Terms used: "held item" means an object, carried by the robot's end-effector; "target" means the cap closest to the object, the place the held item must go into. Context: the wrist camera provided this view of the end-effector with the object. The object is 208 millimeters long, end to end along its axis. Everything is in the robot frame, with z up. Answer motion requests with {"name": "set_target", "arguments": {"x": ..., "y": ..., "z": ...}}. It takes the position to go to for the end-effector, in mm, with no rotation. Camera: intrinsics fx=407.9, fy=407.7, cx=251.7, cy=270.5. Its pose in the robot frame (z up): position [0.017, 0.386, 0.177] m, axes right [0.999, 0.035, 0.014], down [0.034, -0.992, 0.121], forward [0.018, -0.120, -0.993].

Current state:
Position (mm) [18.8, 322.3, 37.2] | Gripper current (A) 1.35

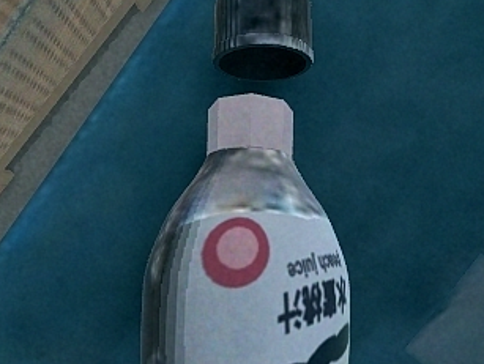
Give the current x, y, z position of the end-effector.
[18.8, 322.3, 37.2]
